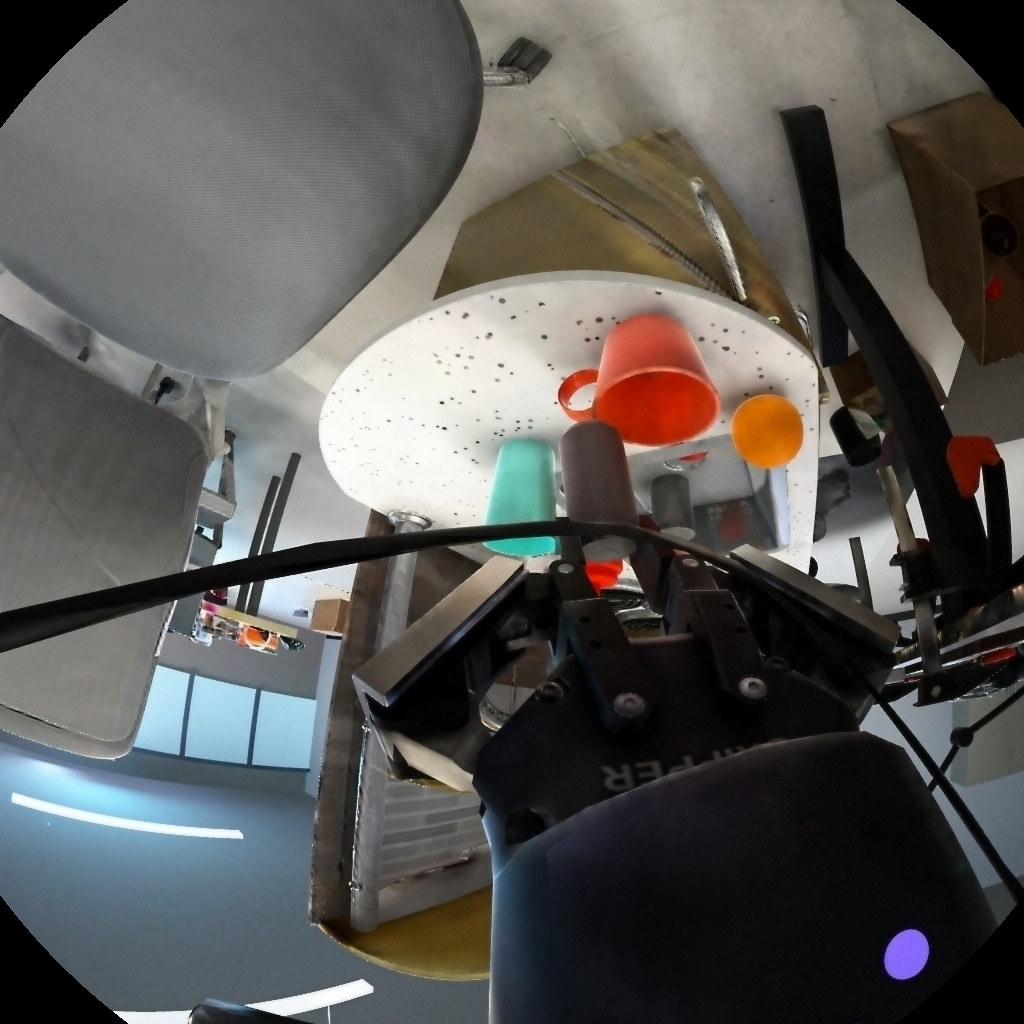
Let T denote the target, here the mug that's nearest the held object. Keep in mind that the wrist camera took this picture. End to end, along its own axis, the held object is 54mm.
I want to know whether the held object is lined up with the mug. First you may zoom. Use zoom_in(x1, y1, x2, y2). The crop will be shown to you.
zoom_in(400, 270, 850, 720)
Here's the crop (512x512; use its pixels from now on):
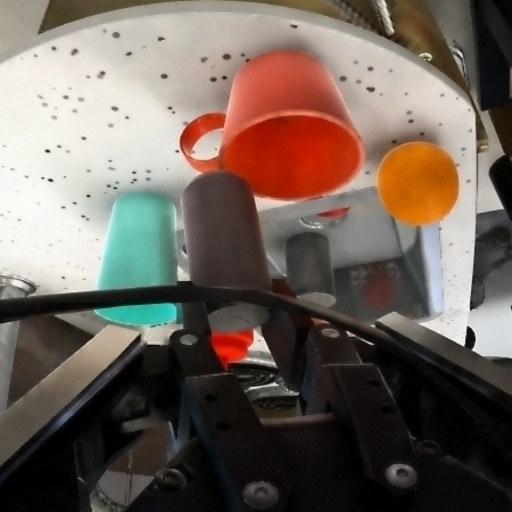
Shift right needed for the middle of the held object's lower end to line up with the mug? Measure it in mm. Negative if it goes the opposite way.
30.3
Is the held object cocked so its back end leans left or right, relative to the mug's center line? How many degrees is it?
Right, 8.2 deg
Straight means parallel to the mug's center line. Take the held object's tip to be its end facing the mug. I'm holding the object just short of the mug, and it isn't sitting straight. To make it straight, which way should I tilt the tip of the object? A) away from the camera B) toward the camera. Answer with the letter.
B
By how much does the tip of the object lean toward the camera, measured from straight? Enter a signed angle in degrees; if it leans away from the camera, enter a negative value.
-3.7°
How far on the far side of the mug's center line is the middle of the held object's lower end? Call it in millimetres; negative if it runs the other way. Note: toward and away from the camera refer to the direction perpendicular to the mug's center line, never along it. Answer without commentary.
0.3
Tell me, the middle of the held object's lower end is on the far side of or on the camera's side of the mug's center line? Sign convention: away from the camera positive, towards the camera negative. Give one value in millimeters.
0.3
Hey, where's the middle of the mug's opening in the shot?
[292, 161]
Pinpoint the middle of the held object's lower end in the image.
[215, 189]
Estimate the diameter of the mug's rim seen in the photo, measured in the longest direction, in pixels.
135 px
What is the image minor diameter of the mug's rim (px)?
84 px
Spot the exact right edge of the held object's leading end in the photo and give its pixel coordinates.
[247, 184]
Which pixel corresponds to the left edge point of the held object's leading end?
[183, 194]
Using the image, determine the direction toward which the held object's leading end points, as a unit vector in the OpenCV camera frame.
[-0.03, -0.87, 0.50]
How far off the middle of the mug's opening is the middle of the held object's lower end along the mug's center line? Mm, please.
11.9 mm
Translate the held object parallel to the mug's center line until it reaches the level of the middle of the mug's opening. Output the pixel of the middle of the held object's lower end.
[215, 164]
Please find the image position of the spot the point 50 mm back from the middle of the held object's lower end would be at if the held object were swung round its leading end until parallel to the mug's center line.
[213, 313]
